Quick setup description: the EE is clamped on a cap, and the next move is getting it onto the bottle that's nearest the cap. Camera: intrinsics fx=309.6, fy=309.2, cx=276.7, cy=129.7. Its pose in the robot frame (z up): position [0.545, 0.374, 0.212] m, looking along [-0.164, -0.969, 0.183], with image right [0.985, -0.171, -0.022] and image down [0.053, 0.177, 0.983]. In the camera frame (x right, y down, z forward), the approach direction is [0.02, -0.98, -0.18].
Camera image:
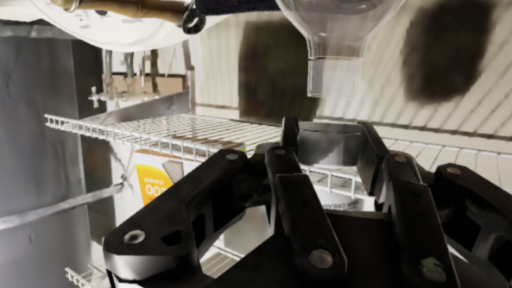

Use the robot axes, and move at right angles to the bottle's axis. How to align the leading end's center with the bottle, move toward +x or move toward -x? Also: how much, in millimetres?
0.7 mm +x

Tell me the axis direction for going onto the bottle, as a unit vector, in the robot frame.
[0.00, 0.00, -1.00]

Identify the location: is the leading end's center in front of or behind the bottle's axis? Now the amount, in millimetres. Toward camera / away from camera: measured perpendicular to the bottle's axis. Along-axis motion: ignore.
Unclear from this view: somewhere between 21.0 mm in front and 8.0 mm behind. I'd look again from closer, or from another side.

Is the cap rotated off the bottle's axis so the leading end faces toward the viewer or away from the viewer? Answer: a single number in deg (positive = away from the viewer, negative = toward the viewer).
9

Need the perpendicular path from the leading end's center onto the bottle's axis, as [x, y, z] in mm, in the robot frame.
[0.7, -2.5, 0.0]

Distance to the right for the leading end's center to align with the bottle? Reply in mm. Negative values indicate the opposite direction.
0.7

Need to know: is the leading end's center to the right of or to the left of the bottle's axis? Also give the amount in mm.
0.7 mm left

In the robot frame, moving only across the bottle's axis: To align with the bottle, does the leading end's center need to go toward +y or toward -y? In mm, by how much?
Hard to tell from this view: probably between 13.0 mm -y and 16.0 mm +y. I'd look again from closer, or from another side.

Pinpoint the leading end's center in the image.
(330, 122)

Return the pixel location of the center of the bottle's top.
(332, 96)

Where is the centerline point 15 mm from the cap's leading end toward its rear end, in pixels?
(328, 152)

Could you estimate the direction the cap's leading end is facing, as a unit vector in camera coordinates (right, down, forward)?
[0.05, -1.00, -0.04]

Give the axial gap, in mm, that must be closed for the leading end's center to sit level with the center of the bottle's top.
13.1 mm

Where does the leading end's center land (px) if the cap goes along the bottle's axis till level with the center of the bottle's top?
(331, 96)

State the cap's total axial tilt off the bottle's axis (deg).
9
